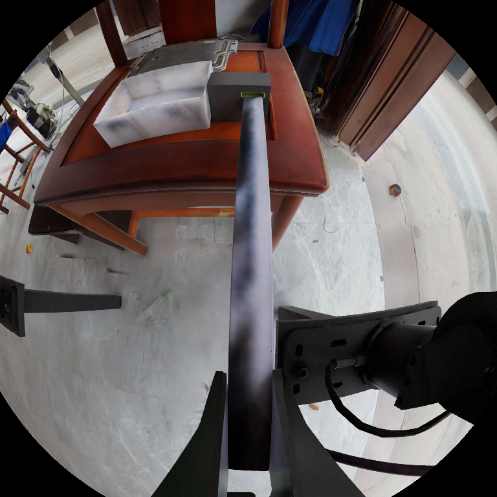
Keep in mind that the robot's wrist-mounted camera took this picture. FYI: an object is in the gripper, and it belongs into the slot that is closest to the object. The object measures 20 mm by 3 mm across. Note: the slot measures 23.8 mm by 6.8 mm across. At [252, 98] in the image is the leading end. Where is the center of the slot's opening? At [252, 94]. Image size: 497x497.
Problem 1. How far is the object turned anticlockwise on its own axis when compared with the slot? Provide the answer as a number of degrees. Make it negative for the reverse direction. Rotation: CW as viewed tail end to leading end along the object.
6
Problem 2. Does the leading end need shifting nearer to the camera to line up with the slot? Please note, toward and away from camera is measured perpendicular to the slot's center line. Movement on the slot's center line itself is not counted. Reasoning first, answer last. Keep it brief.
Leading end at [252, 98], slot at [252, 94]
Gap along the axis ≈ 1.3 mm
Pushed straight in, it lands at [252, 97]
Its miss has a component of 2.5 px further from the camera
Scale that way ≈ 0.7 px/mm
Offset = 2.5 / 0.7 = 3.6 mm
Answer: yes
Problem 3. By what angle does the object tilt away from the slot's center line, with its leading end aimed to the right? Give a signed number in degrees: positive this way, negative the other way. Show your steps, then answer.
Leading end at [252, 98]
50 mm back along its center line: [252, 118]
If it were straight, that would be at [252, 126]
The difference has a component of 0.4 px to the right
At about 1.1 px/mm, that's 0.4 / 1.1 = 0.4 mm
Its tail end leans asin(0.4 / 50) = 0° that way
Answer: 0
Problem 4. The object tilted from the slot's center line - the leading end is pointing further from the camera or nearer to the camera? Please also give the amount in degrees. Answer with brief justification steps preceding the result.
If it were straight, the object would be seen about 34° from end-on
It's seen about 23° from end-on
Its tail end leans 34 - 23 = 11° nearer to the camera, so its leading end points further from the camera
Answer: 11° further
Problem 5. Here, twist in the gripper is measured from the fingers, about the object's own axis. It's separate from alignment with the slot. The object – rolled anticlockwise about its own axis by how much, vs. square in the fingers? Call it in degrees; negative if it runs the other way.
8
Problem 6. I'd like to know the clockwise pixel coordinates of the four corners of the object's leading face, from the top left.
[243, 97], [262, 96], [262, 98], [243, 99]
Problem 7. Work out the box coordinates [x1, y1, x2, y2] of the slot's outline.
[241, 92, 264, 97]
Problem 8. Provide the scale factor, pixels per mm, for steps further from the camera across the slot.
0.7
